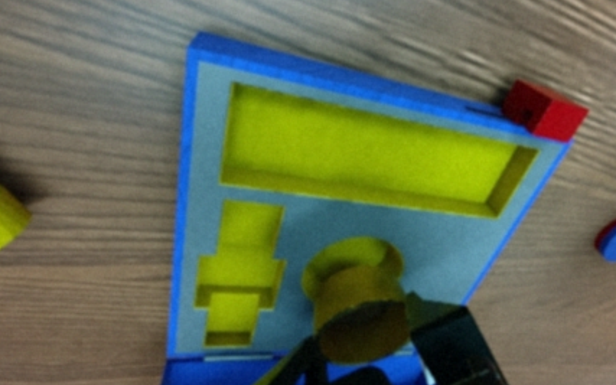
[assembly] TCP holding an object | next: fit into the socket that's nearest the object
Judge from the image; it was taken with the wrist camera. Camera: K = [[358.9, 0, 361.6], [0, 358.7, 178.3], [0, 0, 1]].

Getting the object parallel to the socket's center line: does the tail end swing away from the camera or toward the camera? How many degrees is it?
toward, 1°

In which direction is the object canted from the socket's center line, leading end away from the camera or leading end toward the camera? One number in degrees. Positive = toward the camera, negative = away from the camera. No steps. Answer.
1

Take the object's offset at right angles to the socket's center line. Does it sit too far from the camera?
Yes.

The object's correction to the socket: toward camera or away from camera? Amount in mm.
Toward camera, 12.6 mm.
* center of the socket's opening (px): [354, 276]
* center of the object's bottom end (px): [357, 294]
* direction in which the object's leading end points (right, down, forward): [-0.22, -0.56, 0.80]
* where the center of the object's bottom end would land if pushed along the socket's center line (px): [356, 290]
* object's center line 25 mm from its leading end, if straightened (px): [367, 333]
